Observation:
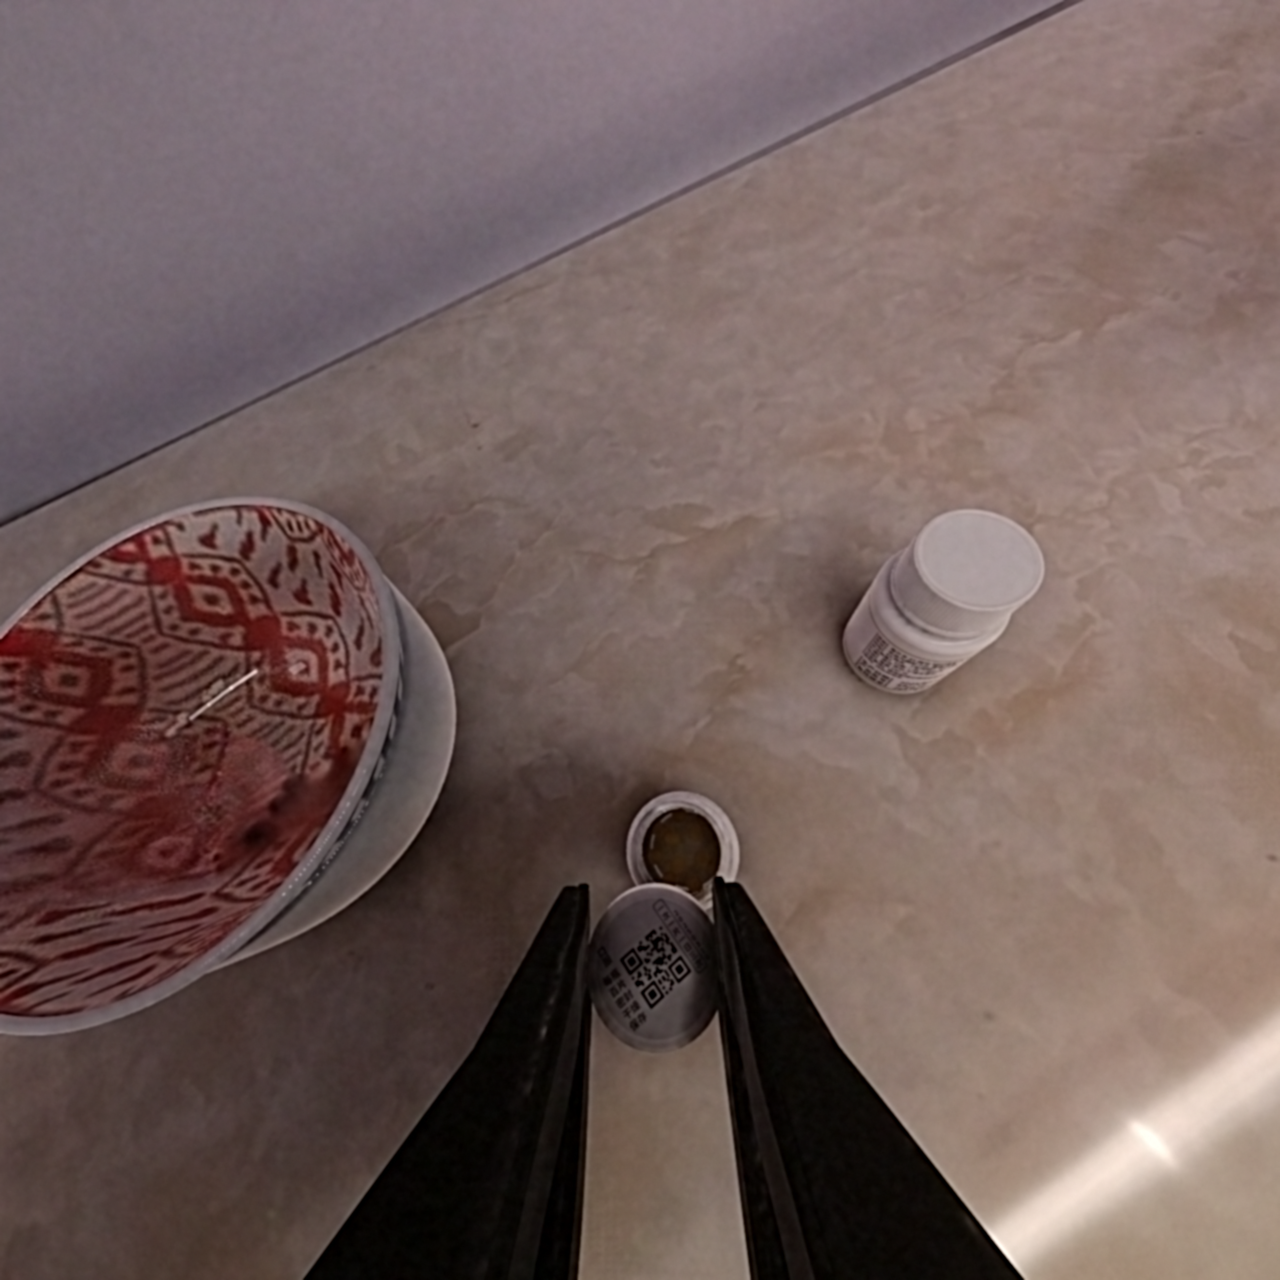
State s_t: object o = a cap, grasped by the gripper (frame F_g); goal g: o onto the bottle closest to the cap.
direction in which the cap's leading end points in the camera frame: [0.04, 0.44, 0.90]
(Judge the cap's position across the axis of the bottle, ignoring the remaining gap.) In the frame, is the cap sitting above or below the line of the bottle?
Below
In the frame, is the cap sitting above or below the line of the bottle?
Below
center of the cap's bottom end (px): [656, 956]
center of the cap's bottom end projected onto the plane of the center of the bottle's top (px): [659, 949]
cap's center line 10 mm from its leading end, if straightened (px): [650, 968]
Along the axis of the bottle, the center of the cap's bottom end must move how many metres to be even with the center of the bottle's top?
Hard to tell when looking along the axis: roughly 0.0040 to 0.0170 m. A look from the side would help.
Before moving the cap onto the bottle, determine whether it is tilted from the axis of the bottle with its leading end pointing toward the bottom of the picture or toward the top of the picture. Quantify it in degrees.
down, 4°
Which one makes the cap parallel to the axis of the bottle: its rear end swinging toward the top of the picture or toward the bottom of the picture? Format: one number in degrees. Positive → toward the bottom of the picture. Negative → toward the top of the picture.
+4
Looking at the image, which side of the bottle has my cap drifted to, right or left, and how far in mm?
Left, 4.5 mm
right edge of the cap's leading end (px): [722, 957]
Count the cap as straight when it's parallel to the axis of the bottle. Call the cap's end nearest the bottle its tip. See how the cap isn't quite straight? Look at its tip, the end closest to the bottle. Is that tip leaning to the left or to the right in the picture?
Left
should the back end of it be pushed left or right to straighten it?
left
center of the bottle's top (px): [678, 851]
